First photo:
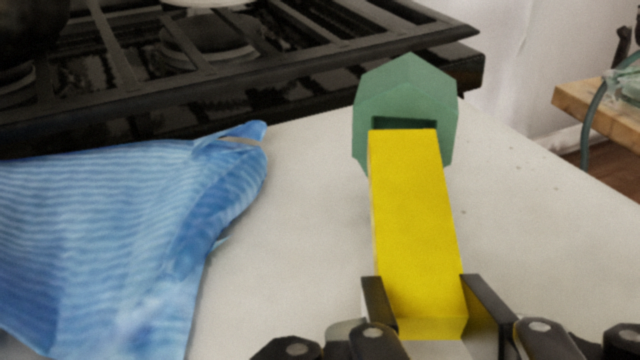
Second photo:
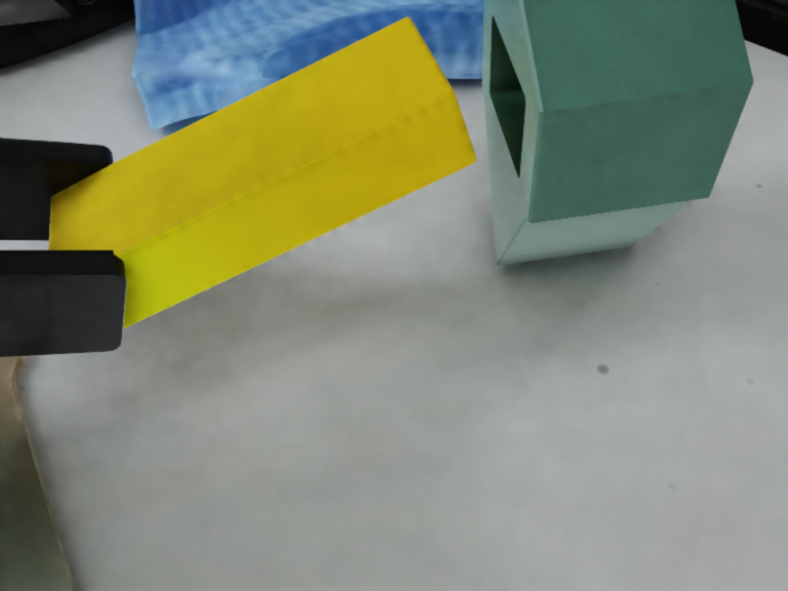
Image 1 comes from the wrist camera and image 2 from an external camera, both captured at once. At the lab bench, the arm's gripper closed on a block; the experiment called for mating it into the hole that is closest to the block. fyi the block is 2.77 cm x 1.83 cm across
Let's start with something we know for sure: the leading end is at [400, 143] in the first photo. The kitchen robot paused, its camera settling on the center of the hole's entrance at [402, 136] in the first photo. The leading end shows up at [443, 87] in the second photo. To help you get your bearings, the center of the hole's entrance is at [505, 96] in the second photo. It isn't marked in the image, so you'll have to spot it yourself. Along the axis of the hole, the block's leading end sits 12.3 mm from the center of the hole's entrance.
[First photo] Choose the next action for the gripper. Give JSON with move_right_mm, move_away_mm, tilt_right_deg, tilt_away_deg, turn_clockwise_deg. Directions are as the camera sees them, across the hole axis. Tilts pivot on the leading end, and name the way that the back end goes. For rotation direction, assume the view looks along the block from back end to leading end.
{"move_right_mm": 0.8, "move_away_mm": 3.6, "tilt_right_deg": -9, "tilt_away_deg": -15, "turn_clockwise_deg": 0}
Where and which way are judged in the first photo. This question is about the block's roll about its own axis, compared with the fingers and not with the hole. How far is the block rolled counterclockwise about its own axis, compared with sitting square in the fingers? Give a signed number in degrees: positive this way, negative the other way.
1
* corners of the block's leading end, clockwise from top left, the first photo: [368, 128], [435, 127], [430, 157], [366, 159]
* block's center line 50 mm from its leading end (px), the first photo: [412, 242]
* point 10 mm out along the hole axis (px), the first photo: [401, 148]
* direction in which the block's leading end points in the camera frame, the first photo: [0.01, -0.76, 0.65]
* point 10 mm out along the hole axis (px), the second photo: [456, 103]
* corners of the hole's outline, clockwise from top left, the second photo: [492, 13], [526, 99], [519, 180], [489, 93]
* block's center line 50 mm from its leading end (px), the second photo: [218, 196]
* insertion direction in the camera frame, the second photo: [0.99, -0.14, 0.01]
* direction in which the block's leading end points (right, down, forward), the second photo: [0.91, -0.42, -0.09]
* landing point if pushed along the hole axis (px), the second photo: [505, 78]
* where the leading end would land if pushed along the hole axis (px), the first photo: [401, 129]
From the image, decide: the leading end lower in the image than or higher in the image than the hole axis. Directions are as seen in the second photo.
higher
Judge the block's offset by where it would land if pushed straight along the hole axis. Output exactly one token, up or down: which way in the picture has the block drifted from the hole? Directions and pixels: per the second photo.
up
